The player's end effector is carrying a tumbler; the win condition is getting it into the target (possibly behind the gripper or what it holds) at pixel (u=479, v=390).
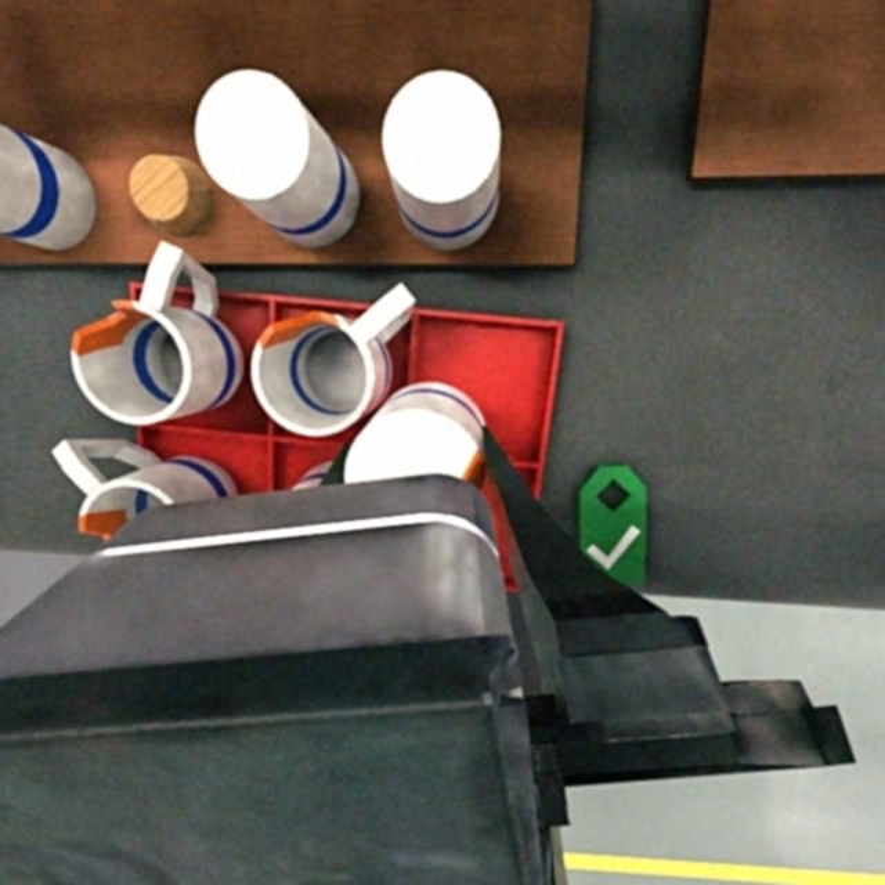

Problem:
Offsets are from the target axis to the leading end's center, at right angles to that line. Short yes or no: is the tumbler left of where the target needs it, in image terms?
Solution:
Yes

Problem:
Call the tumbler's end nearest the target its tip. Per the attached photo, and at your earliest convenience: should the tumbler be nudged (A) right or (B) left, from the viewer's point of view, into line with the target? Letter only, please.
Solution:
A

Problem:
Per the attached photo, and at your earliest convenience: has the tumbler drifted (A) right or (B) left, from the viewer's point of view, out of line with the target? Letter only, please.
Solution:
B

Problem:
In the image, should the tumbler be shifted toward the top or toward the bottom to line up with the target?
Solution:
Toward the top

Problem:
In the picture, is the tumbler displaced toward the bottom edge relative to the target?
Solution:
Yes
